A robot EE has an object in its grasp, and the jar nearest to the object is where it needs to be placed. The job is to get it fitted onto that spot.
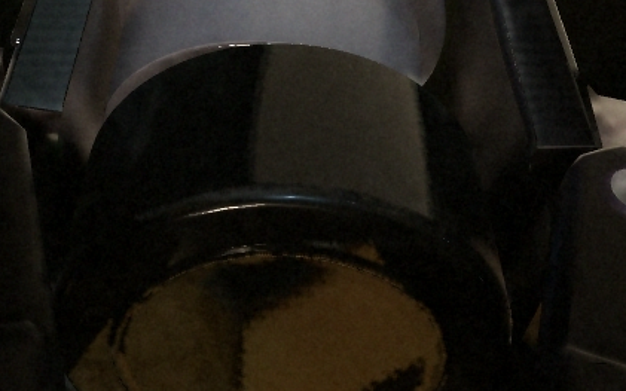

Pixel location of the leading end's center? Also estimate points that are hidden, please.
(283, 201)
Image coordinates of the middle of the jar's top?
(263, 155)
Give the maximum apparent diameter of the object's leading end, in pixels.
394
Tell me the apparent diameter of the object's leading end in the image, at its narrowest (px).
279
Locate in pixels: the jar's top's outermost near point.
(268, 44)
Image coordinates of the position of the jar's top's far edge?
(260, 238)
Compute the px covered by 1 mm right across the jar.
8.5
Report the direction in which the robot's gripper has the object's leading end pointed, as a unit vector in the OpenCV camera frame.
[0.01, -0.62, 0.78]
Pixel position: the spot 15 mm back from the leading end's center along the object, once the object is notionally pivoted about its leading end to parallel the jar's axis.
(277, 326)
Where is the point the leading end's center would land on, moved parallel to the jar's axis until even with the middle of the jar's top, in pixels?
(285, 155)
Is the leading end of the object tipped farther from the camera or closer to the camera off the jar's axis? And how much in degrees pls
12 degrees farther
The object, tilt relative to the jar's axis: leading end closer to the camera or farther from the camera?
farther
